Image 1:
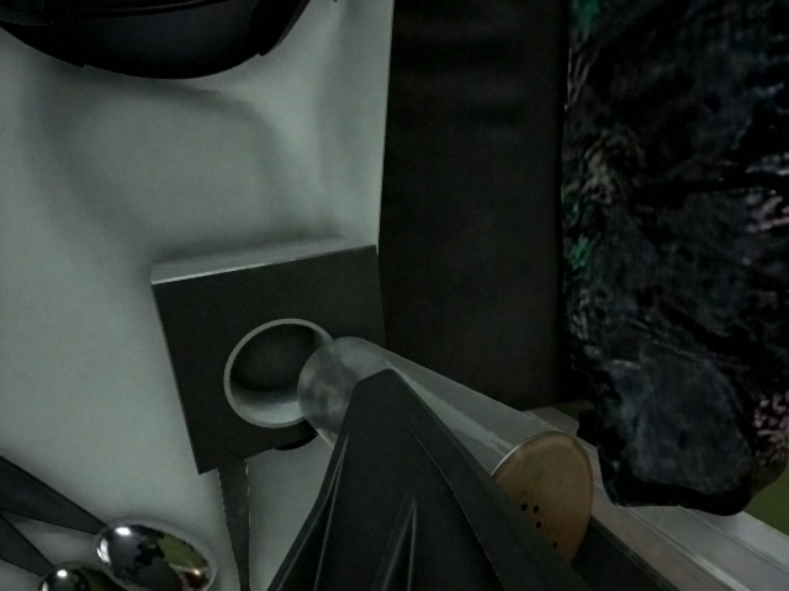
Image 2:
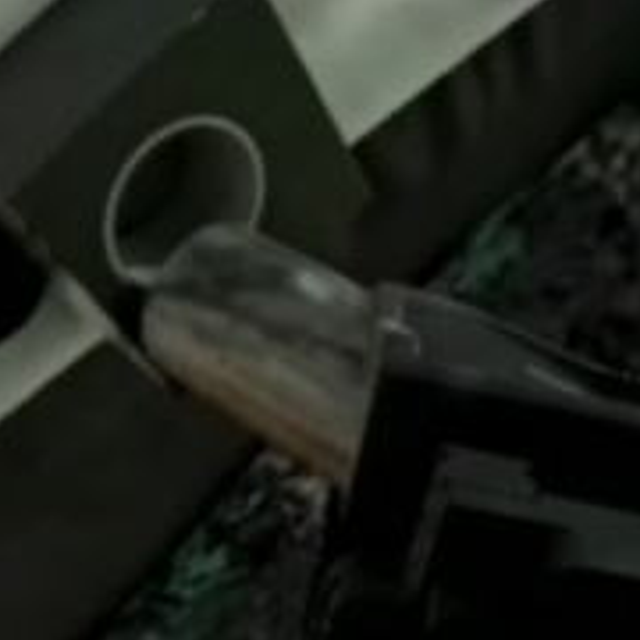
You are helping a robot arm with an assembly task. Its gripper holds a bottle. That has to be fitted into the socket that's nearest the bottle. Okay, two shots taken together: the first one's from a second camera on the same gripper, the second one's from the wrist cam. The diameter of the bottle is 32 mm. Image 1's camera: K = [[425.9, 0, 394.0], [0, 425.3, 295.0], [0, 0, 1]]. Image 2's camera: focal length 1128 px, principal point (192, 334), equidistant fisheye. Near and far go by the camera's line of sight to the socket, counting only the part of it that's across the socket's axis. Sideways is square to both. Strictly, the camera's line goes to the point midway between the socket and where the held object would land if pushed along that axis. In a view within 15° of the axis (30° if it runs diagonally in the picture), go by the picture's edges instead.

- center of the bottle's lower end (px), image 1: (344, 384)
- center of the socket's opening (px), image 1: (285, 374)
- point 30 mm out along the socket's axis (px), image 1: (314, 419)
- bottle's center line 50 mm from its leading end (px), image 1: (435, 451)
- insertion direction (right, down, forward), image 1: [-0.45, -0.22, 0.86]
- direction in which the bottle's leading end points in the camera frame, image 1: [-0.51, -0.12, 0.85]
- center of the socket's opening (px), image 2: (187, 208)
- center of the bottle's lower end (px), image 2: (206, 300)
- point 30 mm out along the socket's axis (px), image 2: (290, 273)
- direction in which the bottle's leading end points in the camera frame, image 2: [-0.66, -0.42, 0.63]
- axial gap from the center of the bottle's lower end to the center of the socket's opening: 2.6 mm
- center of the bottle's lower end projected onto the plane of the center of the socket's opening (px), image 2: (198, 294)
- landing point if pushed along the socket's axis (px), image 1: (342, 381)
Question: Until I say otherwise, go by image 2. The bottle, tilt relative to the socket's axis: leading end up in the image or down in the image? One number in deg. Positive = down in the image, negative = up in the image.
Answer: 3
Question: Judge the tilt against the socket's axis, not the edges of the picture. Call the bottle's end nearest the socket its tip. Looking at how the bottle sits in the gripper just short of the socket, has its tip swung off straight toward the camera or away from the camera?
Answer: Its tip has swung 5° toward the camera.
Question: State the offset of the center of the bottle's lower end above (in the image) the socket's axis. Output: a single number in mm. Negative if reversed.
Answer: -12.3
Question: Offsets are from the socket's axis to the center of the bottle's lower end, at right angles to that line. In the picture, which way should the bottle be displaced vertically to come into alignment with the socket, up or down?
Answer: Up
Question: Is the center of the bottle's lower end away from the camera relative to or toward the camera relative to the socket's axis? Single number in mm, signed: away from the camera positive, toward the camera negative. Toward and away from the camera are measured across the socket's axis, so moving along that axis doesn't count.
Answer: 14.9
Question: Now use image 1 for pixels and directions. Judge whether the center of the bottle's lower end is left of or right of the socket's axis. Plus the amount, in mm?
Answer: right, 18.2 mm
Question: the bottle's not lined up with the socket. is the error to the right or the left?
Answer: to the right
